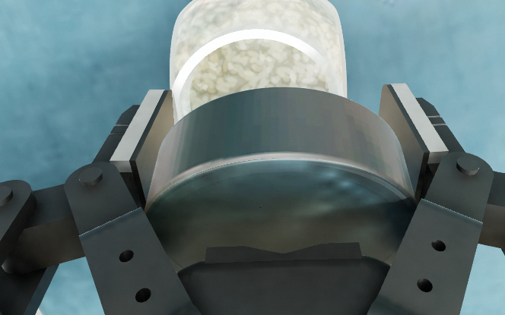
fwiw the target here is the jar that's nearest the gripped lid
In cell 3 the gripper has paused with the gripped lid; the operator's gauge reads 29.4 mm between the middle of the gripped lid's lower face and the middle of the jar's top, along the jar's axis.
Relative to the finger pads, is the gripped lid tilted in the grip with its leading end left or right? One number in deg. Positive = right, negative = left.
1
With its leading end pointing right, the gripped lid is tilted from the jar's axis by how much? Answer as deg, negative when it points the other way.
-1
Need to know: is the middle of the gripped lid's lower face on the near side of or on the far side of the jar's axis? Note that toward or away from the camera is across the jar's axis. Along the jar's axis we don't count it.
Far side
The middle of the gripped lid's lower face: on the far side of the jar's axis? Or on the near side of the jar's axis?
Far side
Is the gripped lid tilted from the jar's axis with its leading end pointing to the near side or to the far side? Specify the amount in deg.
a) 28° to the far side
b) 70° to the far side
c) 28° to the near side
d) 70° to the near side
c
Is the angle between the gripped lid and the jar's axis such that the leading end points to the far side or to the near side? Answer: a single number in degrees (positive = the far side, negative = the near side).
-28
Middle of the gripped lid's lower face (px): [280, 173]
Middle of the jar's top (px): [257, 118]
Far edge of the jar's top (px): [256, 199]
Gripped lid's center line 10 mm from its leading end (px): [281, 206]
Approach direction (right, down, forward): [-0.03, -0.23, 0.97]
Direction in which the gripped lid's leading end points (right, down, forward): [-0.02, -0.66, 0.75]
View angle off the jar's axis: 19°
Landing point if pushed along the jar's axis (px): [279, 134]
